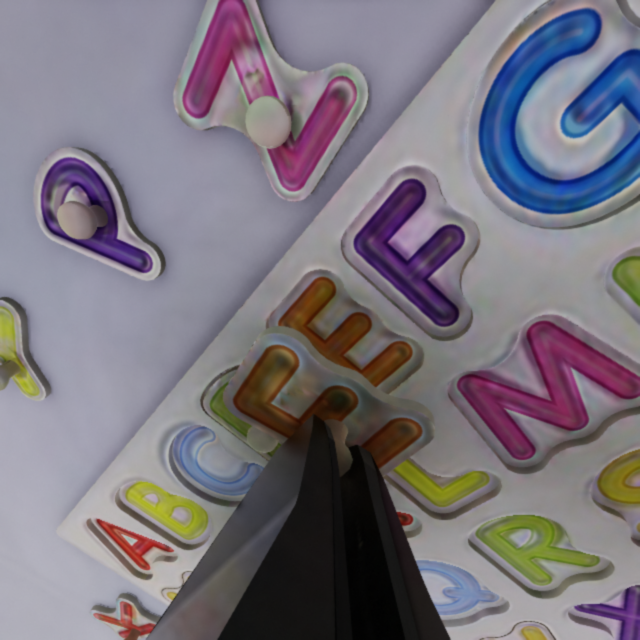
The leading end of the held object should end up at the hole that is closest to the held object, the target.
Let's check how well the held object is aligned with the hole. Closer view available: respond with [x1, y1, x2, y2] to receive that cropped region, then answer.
[200, 170, 540, 510]
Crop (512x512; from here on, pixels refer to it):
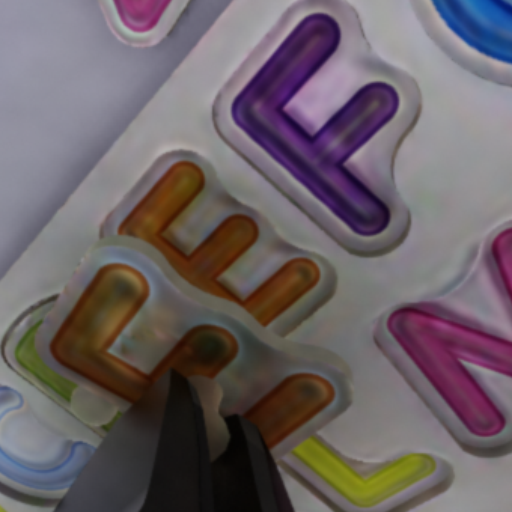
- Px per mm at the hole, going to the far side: 4.2

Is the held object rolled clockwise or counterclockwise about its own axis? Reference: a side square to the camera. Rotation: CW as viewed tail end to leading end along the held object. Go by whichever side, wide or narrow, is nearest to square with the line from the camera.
Clockwise
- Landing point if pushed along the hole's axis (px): [214, 261]
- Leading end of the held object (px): [190, 356]
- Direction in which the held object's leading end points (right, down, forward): [0.20, -0.53, 0.82]

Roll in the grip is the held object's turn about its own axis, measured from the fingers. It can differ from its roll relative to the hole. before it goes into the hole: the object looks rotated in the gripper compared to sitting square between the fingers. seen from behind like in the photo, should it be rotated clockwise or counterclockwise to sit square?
clockwise

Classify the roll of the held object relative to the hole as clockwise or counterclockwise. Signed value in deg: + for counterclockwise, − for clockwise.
+7

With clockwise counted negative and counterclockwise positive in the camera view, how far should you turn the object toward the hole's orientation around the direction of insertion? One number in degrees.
-7°

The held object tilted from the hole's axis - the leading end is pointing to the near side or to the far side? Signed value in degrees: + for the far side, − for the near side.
-8
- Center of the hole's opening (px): [214, 261]
